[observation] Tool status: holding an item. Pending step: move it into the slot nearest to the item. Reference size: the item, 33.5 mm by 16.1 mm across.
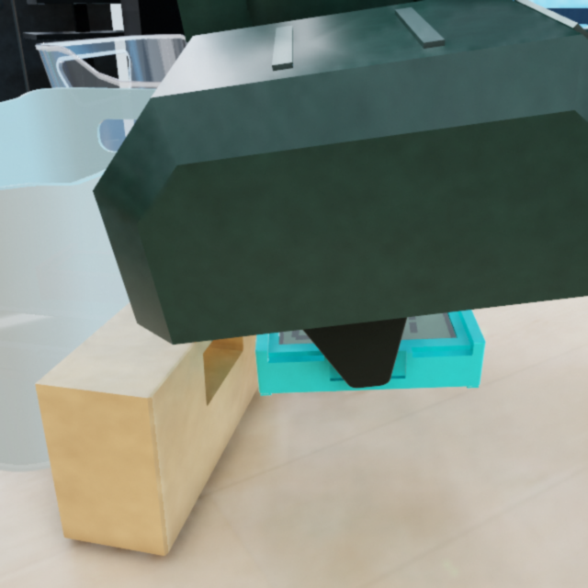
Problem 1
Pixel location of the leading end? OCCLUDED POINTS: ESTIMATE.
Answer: (259,339)
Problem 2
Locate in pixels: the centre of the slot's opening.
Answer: (225,351)
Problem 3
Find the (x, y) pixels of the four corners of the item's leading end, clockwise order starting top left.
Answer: (260,287), (263,329), (259,396), (254,351)
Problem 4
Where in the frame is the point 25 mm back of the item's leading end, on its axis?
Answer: (343,336)
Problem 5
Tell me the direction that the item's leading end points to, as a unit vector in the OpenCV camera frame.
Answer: [-1.00, 0.04, 0.02]
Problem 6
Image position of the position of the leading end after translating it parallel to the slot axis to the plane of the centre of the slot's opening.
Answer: (230,336)
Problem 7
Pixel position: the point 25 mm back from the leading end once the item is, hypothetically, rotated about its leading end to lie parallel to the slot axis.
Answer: (342,347)
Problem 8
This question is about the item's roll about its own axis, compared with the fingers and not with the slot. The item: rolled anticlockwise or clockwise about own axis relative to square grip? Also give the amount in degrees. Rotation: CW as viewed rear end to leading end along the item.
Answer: Clockwise, 1°
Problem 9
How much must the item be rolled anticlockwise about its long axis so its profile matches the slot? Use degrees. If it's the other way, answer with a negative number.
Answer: -9
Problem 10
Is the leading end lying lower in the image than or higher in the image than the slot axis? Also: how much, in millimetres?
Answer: Higher, 4.8 mm
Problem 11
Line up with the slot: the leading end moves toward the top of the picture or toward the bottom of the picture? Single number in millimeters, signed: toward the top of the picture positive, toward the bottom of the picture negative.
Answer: -4.8
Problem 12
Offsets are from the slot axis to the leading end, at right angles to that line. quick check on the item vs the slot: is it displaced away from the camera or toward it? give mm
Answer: away from the camera, 3.3 mm
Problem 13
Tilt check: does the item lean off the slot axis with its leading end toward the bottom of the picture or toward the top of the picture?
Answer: Down
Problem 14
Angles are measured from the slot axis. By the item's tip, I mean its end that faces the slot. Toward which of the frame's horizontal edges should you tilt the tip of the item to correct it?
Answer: Toward the top edge
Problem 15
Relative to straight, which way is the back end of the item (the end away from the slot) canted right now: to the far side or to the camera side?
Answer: Far side
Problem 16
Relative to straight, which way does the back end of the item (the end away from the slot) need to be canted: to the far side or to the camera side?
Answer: Camera side
